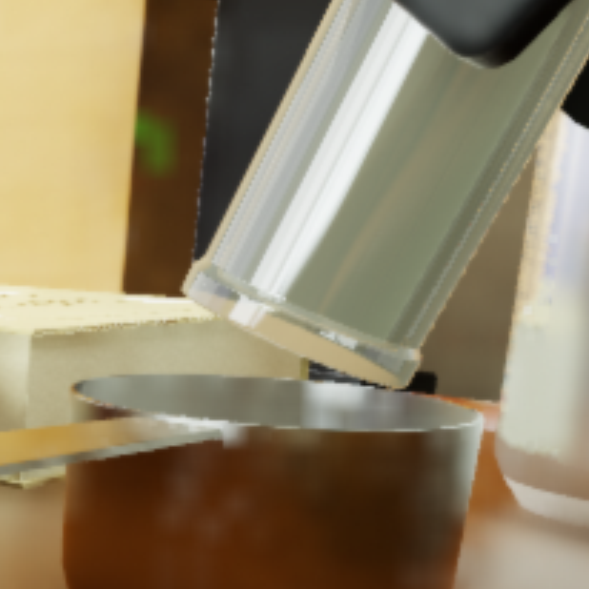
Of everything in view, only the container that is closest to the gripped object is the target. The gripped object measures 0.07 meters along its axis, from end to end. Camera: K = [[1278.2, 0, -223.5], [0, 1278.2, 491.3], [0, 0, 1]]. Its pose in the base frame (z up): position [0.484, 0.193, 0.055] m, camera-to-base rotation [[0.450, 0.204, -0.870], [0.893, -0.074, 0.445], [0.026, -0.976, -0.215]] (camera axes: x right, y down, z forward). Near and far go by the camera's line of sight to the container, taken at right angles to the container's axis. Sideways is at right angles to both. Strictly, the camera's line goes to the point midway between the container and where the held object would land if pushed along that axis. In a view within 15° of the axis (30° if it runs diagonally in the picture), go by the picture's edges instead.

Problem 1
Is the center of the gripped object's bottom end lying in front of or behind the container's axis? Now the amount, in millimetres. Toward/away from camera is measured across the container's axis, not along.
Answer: Hard to tell from this view: somewhere between 0.0 mm and 14.0 mm behind. A closer look or another angle would help.
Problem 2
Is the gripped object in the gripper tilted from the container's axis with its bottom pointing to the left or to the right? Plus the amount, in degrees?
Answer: left, 21°
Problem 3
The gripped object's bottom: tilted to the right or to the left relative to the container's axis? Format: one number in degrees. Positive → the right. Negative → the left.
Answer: -21
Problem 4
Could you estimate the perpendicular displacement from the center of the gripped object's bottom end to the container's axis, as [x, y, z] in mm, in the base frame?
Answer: [0.0, -3.6, 0.0]
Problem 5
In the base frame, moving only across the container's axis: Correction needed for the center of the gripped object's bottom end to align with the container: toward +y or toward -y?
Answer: -y
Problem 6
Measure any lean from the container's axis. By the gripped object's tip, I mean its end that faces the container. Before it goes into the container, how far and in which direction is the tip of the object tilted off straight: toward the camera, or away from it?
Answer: 2° away from the camera
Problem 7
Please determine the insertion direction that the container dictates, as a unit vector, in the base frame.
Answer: [0.00, 0.00, -1.00]
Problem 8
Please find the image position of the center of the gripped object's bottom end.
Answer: (290, 336)
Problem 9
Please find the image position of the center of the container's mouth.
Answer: (265, 398)
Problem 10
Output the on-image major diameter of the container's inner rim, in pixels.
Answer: 402 px
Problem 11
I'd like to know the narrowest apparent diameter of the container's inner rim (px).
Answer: 48 px
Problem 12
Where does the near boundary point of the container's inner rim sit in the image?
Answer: (261, 425)
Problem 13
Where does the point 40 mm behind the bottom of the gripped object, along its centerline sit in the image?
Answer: (441, 55)
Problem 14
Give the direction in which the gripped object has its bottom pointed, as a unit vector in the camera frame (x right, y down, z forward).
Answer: [-0.34, 0.87, 0.36]
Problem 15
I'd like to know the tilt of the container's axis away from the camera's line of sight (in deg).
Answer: 83°
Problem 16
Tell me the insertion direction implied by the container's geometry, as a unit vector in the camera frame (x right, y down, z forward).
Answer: [-0.03, 0.98, 0.22]
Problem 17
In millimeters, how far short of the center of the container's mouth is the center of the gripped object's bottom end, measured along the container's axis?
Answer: 8.7 mm
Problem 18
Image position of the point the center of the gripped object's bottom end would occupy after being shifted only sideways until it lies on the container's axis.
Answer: (272, 337)
